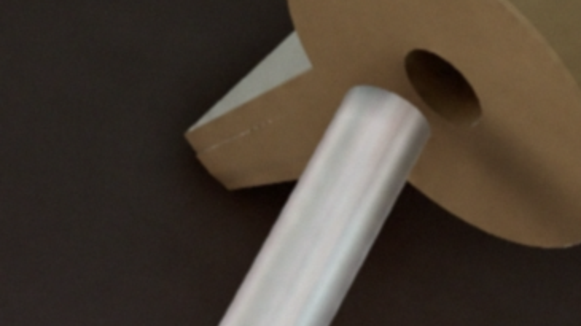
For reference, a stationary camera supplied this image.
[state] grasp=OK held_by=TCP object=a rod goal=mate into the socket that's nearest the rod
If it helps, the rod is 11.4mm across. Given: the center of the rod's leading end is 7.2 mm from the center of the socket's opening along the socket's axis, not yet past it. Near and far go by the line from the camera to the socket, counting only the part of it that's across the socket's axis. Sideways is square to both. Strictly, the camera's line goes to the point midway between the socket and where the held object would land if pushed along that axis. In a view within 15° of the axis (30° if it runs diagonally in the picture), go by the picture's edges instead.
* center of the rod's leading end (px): (388, 114)
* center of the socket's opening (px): (442, 88)
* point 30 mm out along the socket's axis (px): (283, 243)
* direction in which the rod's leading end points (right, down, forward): [0.41, -0.79, 0.46]
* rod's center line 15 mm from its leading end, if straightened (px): (309, 191)
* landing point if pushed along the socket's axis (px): (425, 78)
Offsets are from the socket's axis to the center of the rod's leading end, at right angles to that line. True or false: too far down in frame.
False
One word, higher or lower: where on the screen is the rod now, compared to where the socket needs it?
higher
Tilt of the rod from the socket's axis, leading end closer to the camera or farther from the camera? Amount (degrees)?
0.9° farther
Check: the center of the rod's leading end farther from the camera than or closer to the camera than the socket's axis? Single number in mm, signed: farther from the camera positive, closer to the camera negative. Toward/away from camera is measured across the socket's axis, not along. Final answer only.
1
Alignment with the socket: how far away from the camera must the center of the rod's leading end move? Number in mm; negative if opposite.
-1
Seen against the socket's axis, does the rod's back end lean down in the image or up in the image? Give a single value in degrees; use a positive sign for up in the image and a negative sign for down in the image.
-15.5
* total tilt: 15.5°
